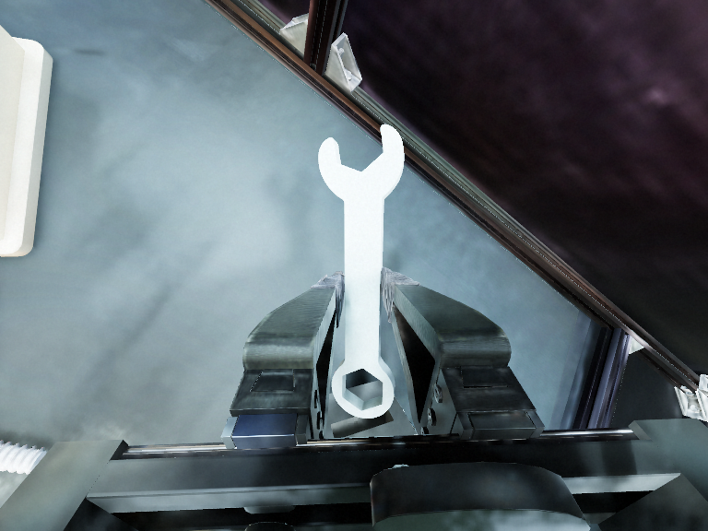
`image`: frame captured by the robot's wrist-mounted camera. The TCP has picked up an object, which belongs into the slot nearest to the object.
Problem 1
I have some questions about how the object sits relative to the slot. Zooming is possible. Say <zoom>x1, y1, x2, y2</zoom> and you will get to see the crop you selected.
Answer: <zoom>170, 110, 540, 480</zoom>
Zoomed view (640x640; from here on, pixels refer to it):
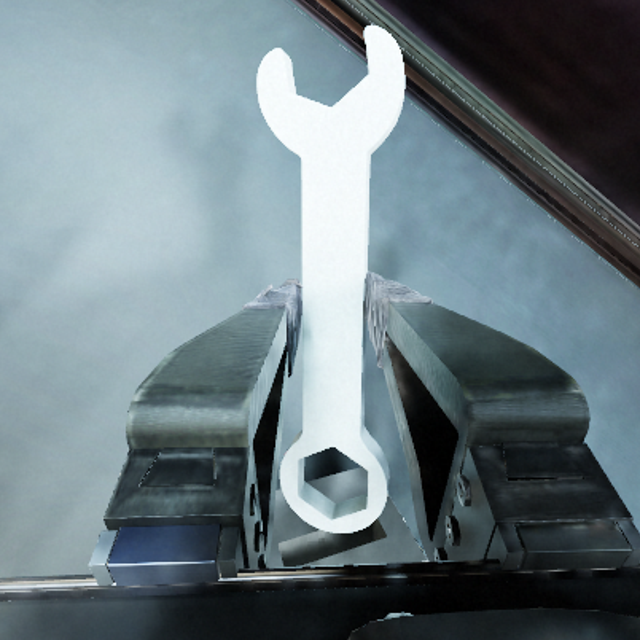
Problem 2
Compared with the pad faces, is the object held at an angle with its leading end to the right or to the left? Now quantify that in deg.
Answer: 0 degrees
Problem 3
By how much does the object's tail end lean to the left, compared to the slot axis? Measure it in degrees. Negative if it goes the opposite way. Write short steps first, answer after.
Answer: Leading end at (334, 523)
50 mm back along its center line: (335, 391)
If it were straight, that would be at (336, 407)
The difference has a component of 1.6 px to the left
At about 3.06 px/mm, that's 1.6 / 3.06 = 0.5 mm
Its tail end leans asin(0.5 / 50) = 1° that way, so its leading end points to the right
Final answer: 1
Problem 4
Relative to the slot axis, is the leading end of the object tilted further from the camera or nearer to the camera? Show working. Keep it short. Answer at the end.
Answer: If it were straight, the object would be seen about 40° from end-on
It's seen about 51° from end-on
Its tail end leans 51 - 40 = 11° further from the camera, so its leading end points nearer to the camera
Final answer: nearer
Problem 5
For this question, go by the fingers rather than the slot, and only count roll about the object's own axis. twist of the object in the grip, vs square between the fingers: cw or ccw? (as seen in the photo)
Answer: cw
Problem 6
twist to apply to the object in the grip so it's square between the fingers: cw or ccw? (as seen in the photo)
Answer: ccw
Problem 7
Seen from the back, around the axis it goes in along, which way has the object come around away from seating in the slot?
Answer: Clockwise
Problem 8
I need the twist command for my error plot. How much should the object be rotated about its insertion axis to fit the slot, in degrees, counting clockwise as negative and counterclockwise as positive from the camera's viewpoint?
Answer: 33°
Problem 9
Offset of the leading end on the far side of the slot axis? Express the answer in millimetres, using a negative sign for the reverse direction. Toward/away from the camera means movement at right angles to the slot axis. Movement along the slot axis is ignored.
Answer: -0.2
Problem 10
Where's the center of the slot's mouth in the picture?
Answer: (333, 540)
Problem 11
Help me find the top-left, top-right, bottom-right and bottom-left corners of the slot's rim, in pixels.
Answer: (277, 543), (374, 513), (387, 536), (285, 571)
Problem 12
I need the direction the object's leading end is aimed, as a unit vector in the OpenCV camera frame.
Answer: [0.00, 0.99, 0.17]
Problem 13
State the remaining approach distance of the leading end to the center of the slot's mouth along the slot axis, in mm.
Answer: 8.4 mm
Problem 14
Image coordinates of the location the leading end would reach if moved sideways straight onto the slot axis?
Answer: (333, 523)
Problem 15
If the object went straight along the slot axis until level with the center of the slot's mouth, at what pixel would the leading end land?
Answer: (333, 540)
